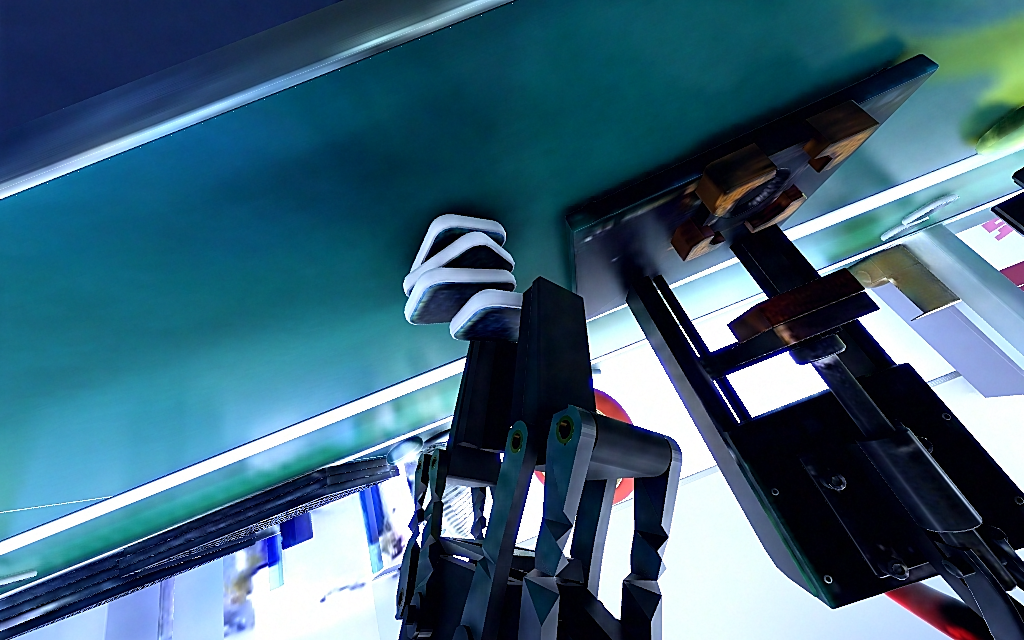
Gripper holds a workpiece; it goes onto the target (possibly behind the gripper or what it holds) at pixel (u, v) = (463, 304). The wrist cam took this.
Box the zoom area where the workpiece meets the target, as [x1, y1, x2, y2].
[290, 160, 630, 500]
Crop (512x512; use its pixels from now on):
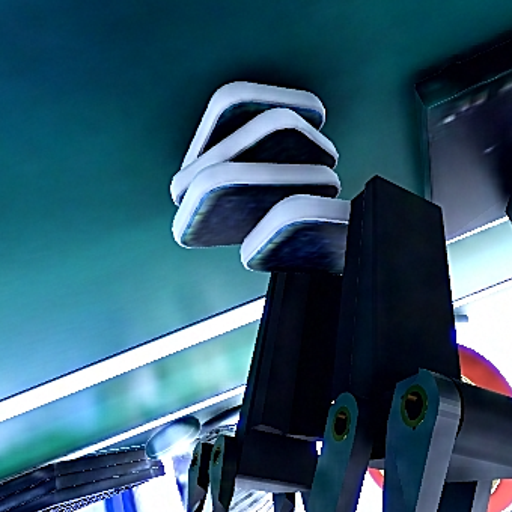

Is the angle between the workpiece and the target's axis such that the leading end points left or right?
right

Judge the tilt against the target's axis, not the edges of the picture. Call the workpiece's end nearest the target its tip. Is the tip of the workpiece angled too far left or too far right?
Too far right

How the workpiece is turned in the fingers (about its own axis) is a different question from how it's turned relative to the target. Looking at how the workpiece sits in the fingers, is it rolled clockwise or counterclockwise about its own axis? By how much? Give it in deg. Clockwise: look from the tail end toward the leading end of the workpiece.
0°

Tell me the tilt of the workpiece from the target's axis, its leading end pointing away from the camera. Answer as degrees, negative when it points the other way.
1

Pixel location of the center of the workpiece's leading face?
(326, 221)

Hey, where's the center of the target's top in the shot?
(261, 217)

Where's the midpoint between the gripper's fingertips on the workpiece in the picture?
(347, 242)

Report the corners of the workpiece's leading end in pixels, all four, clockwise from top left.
(288, 187), (407, 204), (353, 246), (244, 237)

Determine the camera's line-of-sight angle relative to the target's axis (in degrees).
63°

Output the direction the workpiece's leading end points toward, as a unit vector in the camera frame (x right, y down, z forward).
[-0.17, -0.90, 0.39]

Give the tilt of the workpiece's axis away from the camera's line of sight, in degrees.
65°

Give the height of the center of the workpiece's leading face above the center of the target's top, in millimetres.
8.4 mm

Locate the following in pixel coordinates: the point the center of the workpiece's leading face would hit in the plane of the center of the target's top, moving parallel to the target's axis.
(317, 198)

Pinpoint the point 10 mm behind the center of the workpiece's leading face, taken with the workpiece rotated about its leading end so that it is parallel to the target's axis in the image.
(337, 249)
